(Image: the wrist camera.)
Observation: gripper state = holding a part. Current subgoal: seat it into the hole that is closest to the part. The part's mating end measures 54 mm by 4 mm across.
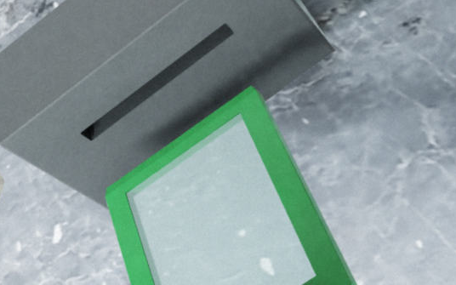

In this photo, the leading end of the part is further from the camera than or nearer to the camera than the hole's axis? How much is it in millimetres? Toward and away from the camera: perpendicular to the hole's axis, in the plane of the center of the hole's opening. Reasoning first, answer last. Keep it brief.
Leading end at (178,139), hole at (156,83)
Gap along the axis ≈ 20.2 mm
Pushed straight in, it lands at (160,92)
Its miss has a component of 10.1 px further from the camera
Scale that way ≈ 2.42 px/mm
Offset = 10.1 / 2.42 = 4.2 mm
Answer: 4.2 mm further
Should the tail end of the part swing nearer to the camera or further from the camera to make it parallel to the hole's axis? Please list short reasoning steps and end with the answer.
Leading end at (178,139)
30 mm back along its center line: (213,228)
If it were straight, that would be at (210,221)
The difference has a component of 8.7 px further from the camera
At about 2.28 px/mm, that's 8.7 / 2.28 = 3.8 mm
Its tail end leans asin(3.8 / 30) = 7° that way, so its leading end points nearer to the camera
Answer: Nearer
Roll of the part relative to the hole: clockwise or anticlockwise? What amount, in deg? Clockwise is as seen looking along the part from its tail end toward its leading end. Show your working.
Across its leading end, its midline runs from (108,189) to (253,86)
Matched to the hole, that would run from (106,188) to (254,87)
So it's rolled about 2° anticlockwise
Answer: 2° anticlockwise
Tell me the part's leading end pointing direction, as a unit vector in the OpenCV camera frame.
[-0.35, -0.72, 0.60]
